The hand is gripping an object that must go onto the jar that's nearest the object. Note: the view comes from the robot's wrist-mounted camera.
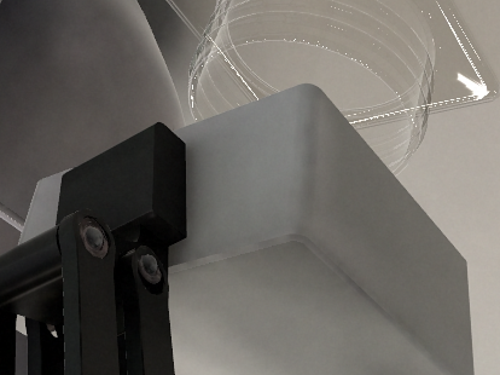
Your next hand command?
Swing the object's tail end 9° left, pivoting on its leading end. Shift the object 1.9 mm right and 4.0 mm to the near side. Then slide it straight on.
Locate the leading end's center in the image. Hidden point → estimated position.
(258, 224)
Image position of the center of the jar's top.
(300, 123)
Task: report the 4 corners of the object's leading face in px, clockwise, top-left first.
(31, 181), (313, 77), (471, 264), (221, 322)
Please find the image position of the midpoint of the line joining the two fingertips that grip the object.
(247, 271)
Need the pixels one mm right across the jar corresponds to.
5.2
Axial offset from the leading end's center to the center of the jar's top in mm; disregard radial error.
22.0 mm
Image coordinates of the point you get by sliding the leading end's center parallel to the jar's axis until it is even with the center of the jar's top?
(287, 132)
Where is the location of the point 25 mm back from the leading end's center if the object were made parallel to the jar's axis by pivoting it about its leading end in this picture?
(217, 351)
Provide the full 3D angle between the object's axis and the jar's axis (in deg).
9°
